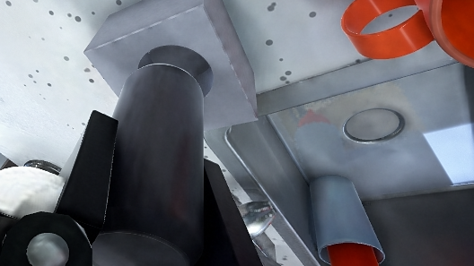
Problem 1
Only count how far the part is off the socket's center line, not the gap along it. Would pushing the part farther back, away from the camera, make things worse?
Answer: No

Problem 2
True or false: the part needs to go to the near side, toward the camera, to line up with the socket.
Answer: False

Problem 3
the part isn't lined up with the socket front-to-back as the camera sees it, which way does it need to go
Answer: back, away from the camera

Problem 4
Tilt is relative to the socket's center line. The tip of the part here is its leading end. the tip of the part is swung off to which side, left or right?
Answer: left

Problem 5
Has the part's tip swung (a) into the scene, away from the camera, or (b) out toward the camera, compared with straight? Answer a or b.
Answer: a

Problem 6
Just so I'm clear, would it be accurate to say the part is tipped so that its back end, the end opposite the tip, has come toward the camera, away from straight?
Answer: Yes

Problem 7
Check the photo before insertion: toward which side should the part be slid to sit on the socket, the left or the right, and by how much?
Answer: The right, 3 mm

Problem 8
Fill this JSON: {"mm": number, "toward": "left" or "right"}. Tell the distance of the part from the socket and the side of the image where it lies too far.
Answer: {"mm": 3, "toward": "left"}
